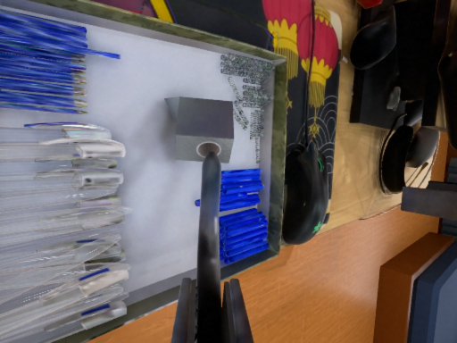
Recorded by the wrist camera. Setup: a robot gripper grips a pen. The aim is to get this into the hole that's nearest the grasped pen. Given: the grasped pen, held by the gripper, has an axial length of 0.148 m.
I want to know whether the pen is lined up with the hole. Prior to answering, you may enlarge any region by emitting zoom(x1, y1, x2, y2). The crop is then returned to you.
zoom(140, 110, 260, 230)
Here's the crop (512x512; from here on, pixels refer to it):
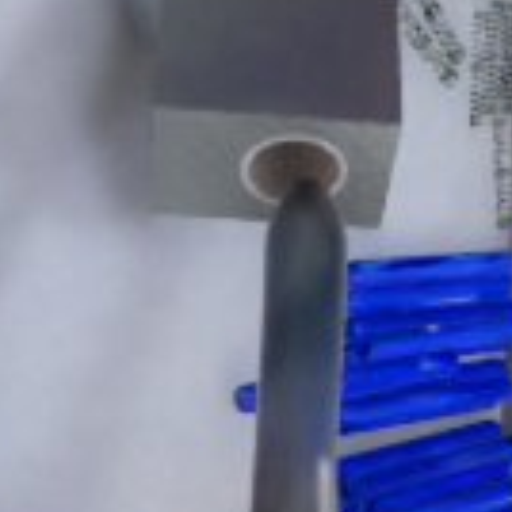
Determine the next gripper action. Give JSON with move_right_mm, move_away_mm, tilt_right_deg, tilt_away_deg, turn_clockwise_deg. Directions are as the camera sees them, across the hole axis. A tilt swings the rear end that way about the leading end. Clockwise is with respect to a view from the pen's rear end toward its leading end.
{"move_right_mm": -2.2, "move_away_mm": 6.9, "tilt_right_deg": 0, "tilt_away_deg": 6, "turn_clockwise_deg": 0}
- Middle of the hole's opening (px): [293, 171]
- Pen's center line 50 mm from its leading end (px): [300, 446]
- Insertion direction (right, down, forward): [-0.02, -0.81, 0.59]
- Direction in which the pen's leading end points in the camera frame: [-0.02, -0.74, 0.67]
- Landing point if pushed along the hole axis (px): [307, 145]
